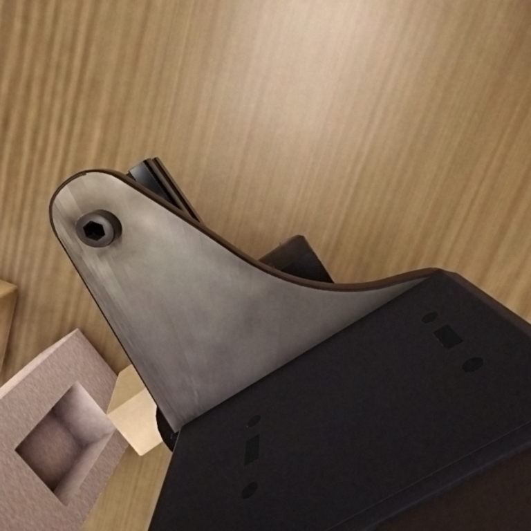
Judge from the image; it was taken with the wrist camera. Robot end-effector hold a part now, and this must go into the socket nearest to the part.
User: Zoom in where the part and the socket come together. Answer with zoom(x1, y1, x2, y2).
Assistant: zoom(0, 241, 290, 531)
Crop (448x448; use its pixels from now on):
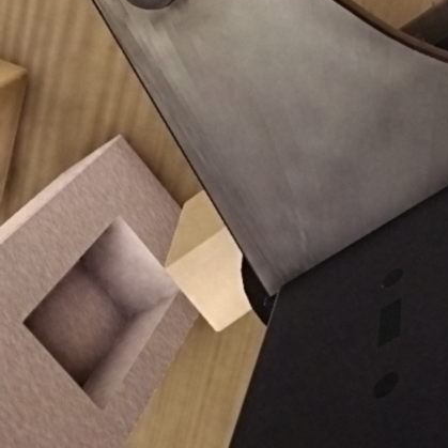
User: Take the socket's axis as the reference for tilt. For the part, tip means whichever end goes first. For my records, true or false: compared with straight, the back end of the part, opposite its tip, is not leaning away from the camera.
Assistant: False
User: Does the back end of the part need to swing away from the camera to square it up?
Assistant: No
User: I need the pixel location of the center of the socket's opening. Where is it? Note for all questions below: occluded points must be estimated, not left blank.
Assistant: (111, 303)
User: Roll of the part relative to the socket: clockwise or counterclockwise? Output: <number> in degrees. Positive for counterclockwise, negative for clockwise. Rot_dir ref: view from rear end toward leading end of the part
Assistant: 3
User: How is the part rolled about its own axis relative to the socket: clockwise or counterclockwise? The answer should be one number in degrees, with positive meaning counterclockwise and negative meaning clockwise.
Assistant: 3
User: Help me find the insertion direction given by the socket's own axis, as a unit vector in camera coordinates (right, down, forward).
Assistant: [-0.82, 0.52, 0.23]
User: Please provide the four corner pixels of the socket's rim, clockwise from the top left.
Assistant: (119, 214), (180, 288), (102, 412), (21, 322)
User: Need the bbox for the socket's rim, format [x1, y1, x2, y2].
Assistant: [21, 214, 180, 412]
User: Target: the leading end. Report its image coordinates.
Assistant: (198, 263)
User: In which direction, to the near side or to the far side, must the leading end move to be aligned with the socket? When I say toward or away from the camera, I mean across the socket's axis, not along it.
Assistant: Near side
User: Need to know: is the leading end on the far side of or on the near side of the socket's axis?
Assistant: Far side
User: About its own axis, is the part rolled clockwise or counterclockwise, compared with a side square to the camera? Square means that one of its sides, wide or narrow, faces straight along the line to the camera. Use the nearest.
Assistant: Counterclockwise
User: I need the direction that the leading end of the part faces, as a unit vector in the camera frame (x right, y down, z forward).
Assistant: [-0.82, 0.57, -0.04]
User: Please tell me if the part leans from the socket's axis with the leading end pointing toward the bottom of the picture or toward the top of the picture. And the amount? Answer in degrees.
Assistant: Down, 4 degrees
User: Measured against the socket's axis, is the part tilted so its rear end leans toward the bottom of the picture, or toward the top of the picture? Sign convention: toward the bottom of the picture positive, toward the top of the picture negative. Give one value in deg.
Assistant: -4
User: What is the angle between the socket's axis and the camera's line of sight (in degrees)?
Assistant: 49 degrees
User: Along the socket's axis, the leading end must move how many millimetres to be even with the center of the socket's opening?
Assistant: 18.3 mm
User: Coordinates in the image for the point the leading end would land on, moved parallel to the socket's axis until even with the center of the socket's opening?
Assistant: (125, 307)
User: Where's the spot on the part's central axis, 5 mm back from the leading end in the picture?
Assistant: (221, 247)
